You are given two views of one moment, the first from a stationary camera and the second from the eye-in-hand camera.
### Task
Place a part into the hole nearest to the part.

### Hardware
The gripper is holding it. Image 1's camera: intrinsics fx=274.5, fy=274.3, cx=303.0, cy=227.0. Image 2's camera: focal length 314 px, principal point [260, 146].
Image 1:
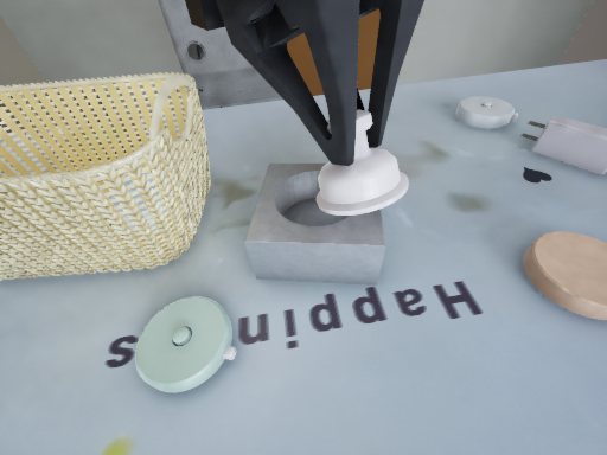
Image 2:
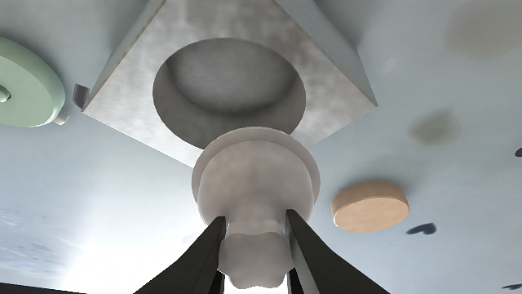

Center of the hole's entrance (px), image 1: [316, 195]
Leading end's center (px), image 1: [360, 192]
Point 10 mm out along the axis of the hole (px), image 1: [316, 183]
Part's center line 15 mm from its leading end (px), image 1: [355, 168]
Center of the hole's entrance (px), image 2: [230, 106]
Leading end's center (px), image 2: [256, 183]
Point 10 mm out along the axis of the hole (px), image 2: [229, 125]
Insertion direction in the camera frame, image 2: [-0.01, -0.76, 0.65]
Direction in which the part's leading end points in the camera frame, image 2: [-0.01, -0.46, 0.89]
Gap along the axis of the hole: 15.0 mm
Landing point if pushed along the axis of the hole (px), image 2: [255, 155]
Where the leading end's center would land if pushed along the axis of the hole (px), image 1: [358, 211]
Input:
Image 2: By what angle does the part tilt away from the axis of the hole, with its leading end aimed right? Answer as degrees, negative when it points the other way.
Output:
1.5
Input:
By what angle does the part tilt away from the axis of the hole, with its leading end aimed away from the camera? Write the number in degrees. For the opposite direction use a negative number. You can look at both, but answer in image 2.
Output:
21.6
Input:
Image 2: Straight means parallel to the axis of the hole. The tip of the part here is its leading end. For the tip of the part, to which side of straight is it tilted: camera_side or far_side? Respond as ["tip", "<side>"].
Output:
["tip", "far_side"]
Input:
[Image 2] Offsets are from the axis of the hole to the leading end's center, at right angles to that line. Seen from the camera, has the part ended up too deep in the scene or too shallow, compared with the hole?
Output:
Too deep
